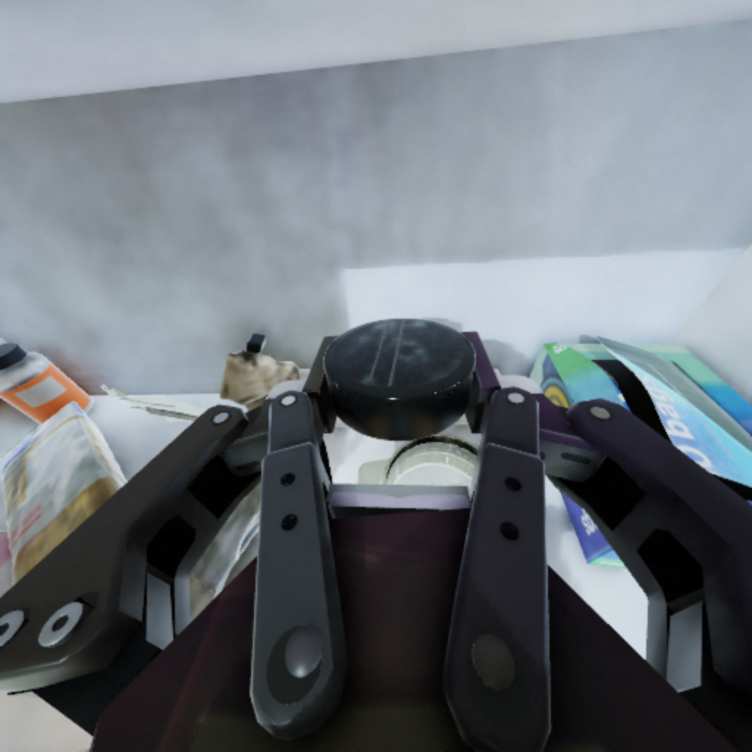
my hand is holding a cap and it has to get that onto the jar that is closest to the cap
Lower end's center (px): (398, 389)
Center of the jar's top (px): (444, 485)
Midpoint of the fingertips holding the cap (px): (398, 349)
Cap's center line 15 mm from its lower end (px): (397, 358)
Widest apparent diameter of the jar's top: 136 px
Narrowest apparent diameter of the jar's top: 117 px
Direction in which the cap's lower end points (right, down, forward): [0.08, 0.81, 0.59]
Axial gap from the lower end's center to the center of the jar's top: 2.49 cm
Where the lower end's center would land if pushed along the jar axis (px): (399, 426)
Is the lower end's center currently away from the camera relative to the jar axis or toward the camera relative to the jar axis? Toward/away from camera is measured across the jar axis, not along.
Away
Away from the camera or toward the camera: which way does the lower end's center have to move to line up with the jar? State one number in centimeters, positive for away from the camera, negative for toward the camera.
-2.58
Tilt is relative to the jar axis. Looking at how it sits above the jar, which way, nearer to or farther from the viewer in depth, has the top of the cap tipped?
Away from the viewer
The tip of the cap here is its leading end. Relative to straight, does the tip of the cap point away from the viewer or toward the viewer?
toward
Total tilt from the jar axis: 7°
